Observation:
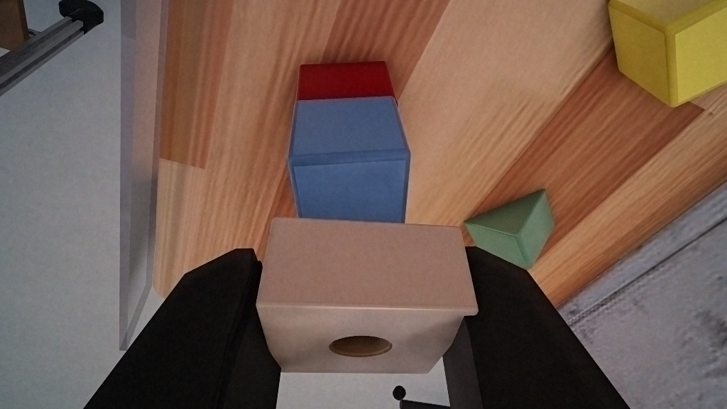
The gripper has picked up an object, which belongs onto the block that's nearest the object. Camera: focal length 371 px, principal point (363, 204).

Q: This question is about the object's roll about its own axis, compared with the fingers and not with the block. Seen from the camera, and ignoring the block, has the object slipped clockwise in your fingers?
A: Yes
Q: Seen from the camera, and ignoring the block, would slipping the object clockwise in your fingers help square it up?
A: No
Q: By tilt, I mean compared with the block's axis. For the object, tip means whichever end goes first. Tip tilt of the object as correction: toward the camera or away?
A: As correction, the tip should be tilted 8° away from the camera.
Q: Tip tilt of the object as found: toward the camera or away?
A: As found, the tip is tilted 8° toward the camera.
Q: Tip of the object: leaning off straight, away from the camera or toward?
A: Toward
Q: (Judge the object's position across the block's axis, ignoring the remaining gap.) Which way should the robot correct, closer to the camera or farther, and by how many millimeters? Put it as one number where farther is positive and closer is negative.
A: +22.2 mm
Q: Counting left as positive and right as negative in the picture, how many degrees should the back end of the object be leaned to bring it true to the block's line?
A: -4°
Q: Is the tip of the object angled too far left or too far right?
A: Too far right
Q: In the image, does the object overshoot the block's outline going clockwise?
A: Yes.
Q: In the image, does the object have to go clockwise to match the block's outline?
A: No.
